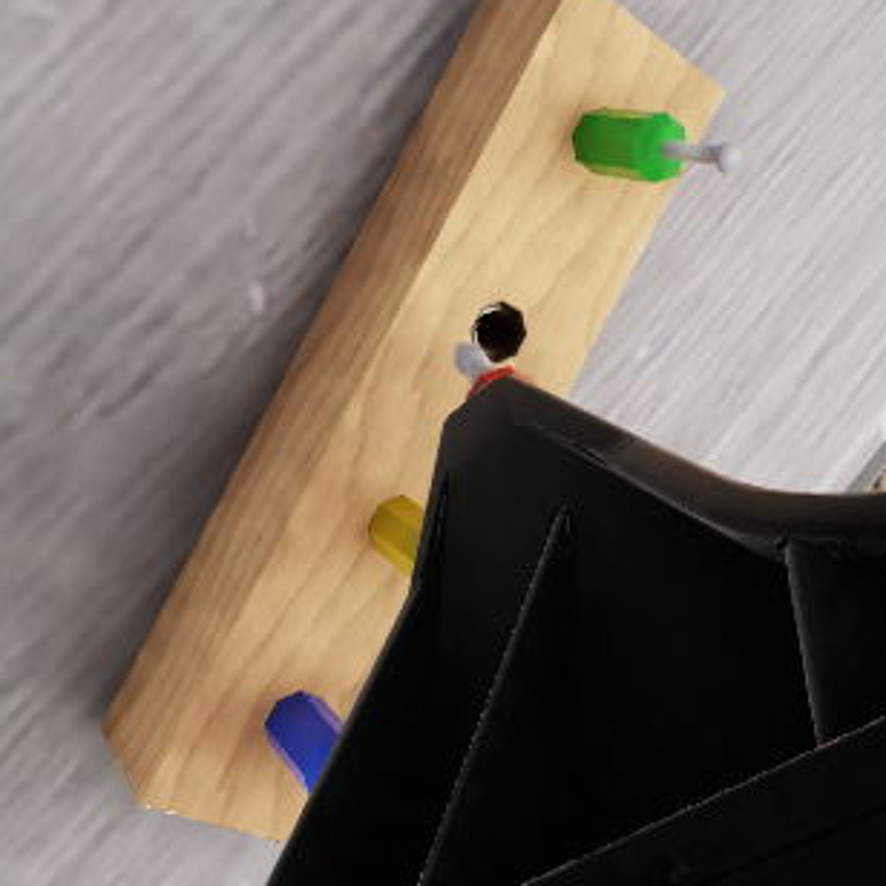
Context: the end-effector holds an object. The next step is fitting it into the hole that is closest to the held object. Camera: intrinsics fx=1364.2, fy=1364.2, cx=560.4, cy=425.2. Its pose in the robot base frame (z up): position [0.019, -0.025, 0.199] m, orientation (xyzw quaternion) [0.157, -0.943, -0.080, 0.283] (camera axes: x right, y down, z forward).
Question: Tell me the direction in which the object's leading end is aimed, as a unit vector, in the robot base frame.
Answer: [-0.07, -0.24, -0.97]
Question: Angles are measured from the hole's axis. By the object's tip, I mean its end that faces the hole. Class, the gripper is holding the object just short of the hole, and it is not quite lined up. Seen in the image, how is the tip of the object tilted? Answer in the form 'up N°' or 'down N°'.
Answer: up 14°
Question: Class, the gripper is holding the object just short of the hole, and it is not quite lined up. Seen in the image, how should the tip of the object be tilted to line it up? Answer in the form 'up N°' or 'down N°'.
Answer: down 14°
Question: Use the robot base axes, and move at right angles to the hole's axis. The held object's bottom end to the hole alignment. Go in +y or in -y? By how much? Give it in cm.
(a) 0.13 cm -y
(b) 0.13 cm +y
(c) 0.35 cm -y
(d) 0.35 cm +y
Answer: c
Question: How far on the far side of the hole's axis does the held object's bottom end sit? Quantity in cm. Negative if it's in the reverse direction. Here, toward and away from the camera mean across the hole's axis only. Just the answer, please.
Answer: -0.96
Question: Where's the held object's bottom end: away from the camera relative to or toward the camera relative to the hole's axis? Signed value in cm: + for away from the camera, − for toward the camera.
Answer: -0.96
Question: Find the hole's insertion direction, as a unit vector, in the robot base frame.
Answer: [0.00, 0.00, -1.00]
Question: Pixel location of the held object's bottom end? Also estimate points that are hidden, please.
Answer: (460, 347)
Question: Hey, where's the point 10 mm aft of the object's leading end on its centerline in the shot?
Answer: (482, 376)
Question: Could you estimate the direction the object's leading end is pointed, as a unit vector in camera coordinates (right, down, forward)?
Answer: [-0.36, -0.44, 0.82]
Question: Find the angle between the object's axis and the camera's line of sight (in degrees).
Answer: 29°
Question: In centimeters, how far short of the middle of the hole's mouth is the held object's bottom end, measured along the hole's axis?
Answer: 0.81 cm
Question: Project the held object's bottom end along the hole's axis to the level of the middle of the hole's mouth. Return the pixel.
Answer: (434, 336)
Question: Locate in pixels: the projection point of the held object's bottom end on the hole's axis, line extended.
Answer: (525, 343)
